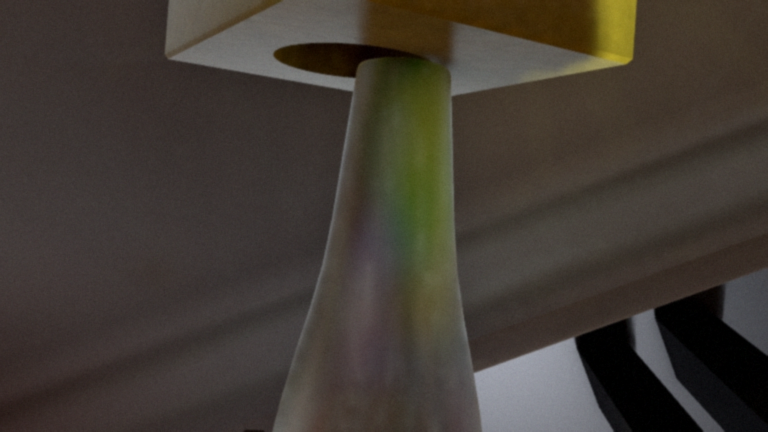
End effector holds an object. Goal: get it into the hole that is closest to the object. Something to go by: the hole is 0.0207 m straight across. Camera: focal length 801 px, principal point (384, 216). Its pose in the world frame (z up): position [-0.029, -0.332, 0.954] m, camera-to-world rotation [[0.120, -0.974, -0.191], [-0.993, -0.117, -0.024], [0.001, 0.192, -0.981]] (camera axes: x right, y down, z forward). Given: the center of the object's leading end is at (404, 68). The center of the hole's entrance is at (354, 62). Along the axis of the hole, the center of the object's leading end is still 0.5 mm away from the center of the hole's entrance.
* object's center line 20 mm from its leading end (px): (393, 225)
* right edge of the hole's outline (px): (435, 68)
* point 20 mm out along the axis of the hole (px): (343, 218)
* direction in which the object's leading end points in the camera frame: [0.07, -0.99, 0.07]
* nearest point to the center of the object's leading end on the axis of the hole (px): (354, 66)
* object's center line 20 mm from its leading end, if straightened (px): (392, 225)
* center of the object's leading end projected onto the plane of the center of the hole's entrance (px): (404, 65)
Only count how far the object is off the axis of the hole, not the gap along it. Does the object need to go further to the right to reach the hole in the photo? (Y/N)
N
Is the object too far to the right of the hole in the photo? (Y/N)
Y
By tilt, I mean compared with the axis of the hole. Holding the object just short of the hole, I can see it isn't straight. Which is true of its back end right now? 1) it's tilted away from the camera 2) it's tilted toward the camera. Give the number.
2
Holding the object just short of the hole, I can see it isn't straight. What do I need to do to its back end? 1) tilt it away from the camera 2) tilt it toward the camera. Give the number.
1
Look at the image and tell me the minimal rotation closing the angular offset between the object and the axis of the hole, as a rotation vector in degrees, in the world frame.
[0, -3, 0]
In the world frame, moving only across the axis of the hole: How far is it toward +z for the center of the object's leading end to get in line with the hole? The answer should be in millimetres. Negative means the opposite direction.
-1
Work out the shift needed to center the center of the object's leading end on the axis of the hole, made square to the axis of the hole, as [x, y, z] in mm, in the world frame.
[-0.4, 6.3, -0.7]
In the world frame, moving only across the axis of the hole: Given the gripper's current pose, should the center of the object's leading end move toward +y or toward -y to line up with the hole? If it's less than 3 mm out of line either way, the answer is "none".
+y
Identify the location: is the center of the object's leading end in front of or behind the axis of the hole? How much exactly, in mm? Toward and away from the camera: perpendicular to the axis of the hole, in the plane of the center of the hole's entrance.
1 mm in front
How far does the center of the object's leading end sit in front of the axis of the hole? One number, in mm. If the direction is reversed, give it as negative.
1
